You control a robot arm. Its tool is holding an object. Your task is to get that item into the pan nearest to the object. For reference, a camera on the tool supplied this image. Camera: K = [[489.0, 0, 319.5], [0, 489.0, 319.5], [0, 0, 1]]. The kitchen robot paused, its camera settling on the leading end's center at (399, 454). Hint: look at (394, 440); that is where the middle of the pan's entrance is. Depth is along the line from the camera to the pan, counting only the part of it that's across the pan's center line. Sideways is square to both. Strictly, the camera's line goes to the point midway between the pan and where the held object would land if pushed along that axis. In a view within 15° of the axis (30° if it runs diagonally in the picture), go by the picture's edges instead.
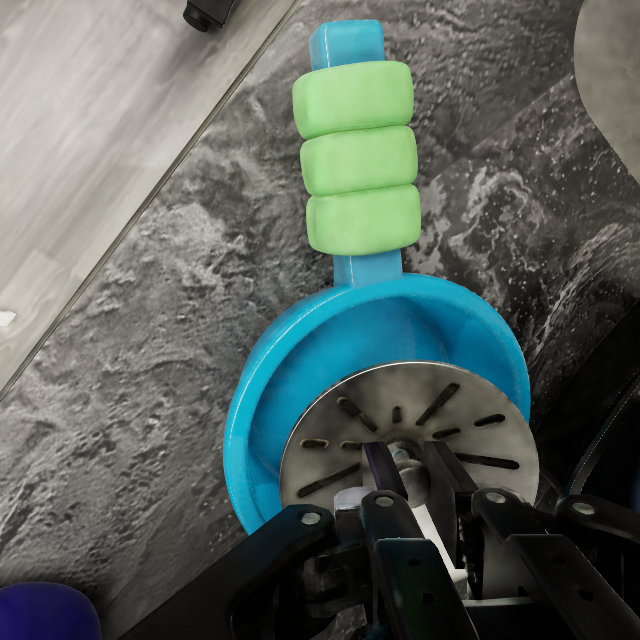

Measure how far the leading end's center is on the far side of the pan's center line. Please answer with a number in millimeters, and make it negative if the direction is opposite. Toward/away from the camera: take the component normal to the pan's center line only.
+3.7
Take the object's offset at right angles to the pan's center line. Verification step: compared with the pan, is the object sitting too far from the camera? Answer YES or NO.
YES
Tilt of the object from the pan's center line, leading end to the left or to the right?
Right
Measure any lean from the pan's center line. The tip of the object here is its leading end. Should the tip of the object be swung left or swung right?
It should be swung left.
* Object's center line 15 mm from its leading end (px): (406, 478)
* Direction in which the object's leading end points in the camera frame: [-0.01, -0.25, 0.97]
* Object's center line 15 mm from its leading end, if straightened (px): (420, 477)
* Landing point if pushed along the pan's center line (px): (395, 451)
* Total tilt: 18 degrees
